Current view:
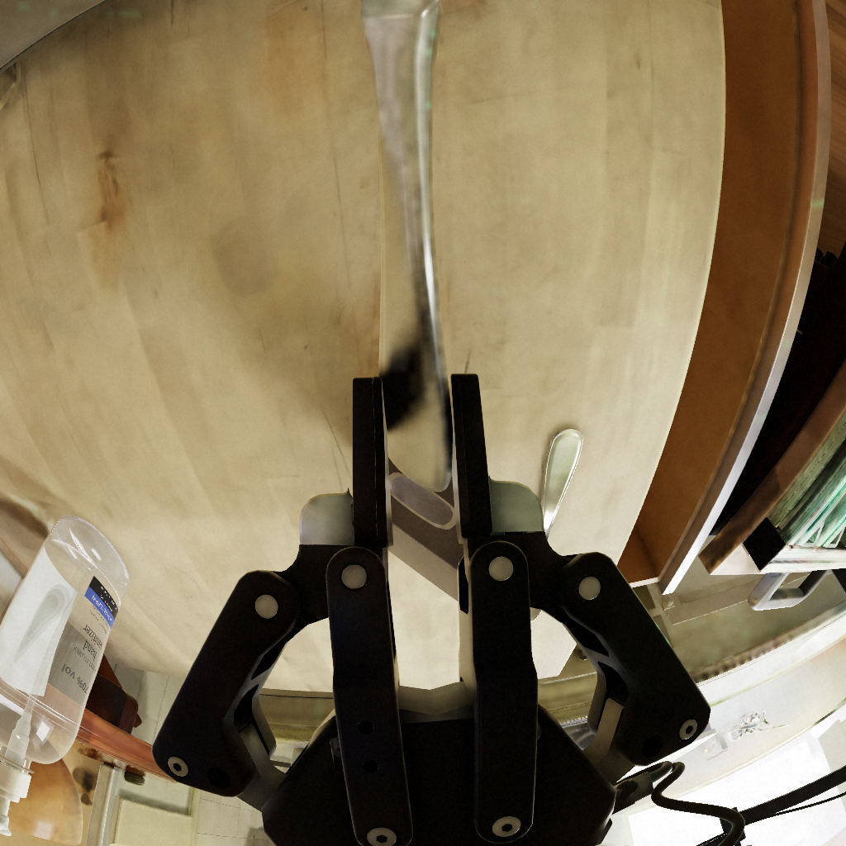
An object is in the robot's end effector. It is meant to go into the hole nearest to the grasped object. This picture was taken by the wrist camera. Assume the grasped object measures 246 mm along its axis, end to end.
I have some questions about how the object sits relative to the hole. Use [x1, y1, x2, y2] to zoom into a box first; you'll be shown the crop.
[300, 290, 610, 600]
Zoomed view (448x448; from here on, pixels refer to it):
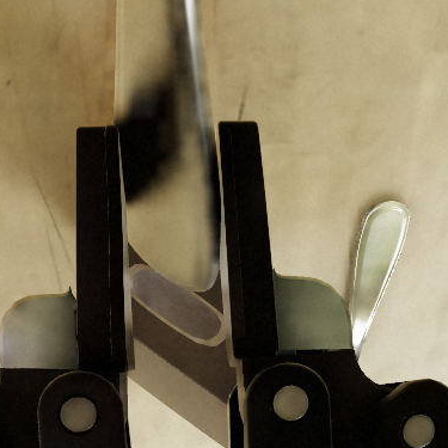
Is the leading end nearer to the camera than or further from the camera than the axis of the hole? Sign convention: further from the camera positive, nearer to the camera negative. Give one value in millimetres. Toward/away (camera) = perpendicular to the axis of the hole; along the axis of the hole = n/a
-6
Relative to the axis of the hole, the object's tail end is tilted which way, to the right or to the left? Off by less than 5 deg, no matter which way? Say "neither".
neither
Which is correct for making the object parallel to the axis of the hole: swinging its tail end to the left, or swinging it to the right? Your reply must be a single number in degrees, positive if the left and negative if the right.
+1
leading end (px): [170, 271]
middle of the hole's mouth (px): [174, 303]
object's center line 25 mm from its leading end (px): [166, 206]
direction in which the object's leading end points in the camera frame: [0.02, 0.57, 0.82]
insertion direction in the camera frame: [0.04, 0.57, 0.82]
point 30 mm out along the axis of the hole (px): [169, 247]
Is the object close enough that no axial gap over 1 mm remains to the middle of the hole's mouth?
no
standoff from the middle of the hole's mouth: 30 mm
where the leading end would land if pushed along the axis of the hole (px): [175, 324]
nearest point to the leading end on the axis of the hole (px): [169, 248]
